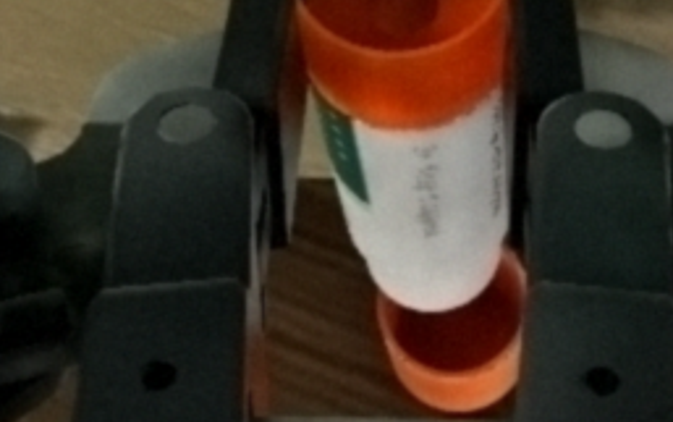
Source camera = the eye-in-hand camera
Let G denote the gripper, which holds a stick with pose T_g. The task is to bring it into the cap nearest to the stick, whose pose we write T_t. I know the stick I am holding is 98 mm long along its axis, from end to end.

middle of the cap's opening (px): (453, 299)
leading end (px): (432, 242)
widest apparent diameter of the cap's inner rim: 142 px
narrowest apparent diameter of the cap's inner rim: 138 px
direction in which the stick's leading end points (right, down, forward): [0.05, 0.55, 0.83]
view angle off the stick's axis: 18°
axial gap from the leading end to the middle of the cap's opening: 5.1 mm
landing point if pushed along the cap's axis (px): (434, 252)
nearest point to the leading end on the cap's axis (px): (452, 290)
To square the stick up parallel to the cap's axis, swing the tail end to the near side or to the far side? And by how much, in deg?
far side, 1°
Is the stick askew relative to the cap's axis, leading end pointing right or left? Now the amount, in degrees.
left, 1°
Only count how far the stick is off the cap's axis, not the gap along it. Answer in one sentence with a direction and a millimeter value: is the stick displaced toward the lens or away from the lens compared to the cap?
It is displaced 8.6 mm away from the lens.
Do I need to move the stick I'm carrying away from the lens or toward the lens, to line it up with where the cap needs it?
I need to move it toward the lens.
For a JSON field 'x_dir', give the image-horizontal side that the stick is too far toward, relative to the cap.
left
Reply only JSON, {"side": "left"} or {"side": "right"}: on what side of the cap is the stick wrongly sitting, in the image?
{"side": "left"}
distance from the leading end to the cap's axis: 8.8 mm
